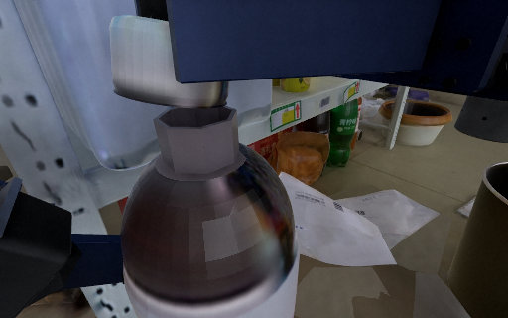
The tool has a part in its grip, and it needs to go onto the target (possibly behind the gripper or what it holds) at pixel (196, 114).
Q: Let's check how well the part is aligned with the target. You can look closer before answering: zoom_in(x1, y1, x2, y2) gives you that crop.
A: zoom_in(50, 30, 270, 250)
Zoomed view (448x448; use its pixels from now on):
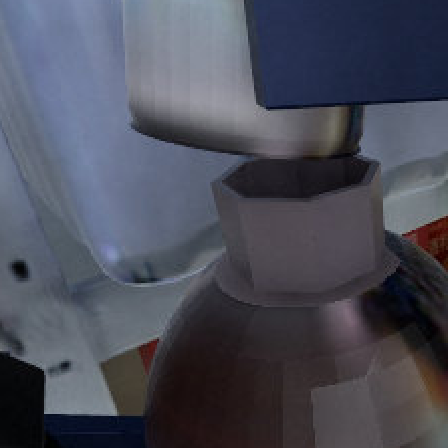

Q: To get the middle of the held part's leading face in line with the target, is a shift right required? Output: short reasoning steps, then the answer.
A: Bottom at (253, 133), target at (298, 171)
Gap along the axis ≈ 6.8 mm
Pushed straight on, it lands at (261, 178)
Its miss has a component of 37.6 px left
Scale that way ≈ 6.56 px/mm
Offset = 37.6 / 6.56 = 5.7 mm
=> yes

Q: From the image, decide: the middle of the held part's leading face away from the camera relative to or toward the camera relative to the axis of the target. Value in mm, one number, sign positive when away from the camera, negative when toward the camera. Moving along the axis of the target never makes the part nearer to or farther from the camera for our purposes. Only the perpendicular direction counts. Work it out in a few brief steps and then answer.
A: Bottom at (253, 133), target at (298, 171)
Gap along the axis ≈ 6.8 mm
Pushed straight on, it lands at (261, 178)
Its miss has a component of 2.4 px toward the camera
Scale that way ≈ 1.9 px/mm
Offset = 2.4 / 1.9 = 1.3 mm
=> -1.3

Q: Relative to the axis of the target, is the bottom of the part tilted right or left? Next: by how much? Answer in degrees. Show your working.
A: Bottom at (253, 133)
10 mm back along its center line: (256, 61)
If it were straight, that would be at (240, 61)
The difference has a component of 15.8 px right
At about 7.48 px/mm, that's 15.8 / 7.48 = 2.1 mm
Its rear end leans asin(2.1 / 10) = 12° that way, so its bottom points left
=> left, 12 degrees

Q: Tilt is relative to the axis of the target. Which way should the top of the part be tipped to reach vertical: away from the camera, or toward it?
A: toward

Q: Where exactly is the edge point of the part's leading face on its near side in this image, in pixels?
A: (254, 157)

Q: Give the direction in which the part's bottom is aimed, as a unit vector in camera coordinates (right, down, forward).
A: [-0.16, 0.91, 0.37]

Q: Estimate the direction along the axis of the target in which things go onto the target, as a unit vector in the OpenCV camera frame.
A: [0.03, 0.88, 0.47]

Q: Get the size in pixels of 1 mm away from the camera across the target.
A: 1.9

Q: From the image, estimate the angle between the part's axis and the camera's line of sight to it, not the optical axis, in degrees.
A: 80 degrees

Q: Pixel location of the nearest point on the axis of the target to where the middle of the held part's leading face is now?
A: (292, 128)
